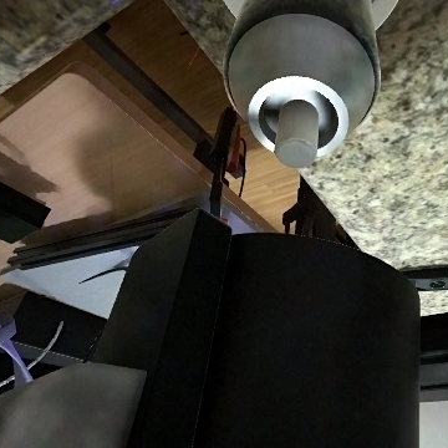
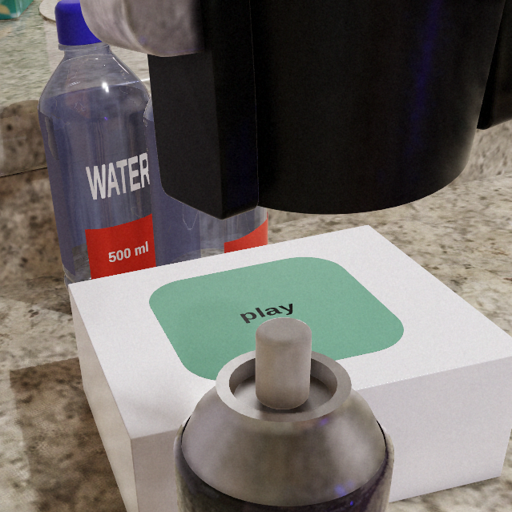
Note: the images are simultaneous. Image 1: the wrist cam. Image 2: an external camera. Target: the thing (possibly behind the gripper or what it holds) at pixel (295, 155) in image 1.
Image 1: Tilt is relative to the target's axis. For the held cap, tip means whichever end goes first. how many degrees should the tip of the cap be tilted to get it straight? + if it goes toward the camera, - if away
-2.7°
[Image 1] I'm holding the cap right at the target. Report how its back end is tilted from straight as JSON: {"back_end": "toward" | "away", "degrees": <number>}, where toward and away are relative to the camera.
{"back_end": "away", "degrees": 2.7}
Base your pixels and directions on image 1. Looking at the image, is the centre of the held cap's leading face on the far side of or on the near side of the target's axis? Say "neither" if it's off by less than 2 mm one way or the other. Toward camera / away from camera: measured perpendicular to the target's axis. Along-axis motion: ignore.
far side
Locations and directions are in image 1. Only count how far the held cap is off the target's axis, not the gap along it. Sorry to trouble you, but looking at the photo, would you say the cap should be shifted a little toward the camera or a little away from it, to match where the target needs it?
toward
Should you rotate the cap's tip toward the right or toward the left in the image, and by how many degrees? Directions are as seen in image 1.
Toward the left, 7.1°
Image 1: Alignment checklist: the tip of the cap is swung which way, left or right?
right
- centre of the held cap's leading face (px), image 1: [303, 293]
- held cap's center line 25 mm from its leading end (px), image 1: [280, 415]
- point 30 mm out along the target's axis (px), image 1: [286, 247]
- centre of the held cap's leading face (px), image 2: [324, 145]
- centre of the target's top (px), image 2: [283, 328]
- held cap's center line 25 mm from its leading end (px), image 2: [337, 4]
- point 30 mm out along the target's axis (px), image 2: [286, 195]
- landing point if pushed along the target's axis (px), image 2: [315, 319]
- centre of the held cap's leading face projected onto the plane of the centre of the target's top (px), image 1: [310, 172]
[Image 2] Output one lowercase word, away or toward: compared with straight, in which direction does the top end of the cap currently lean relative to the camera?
toward
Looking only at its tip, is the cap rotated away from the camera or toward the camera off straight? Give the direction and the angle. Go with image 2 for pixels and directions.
Away from the camera, 7.4°
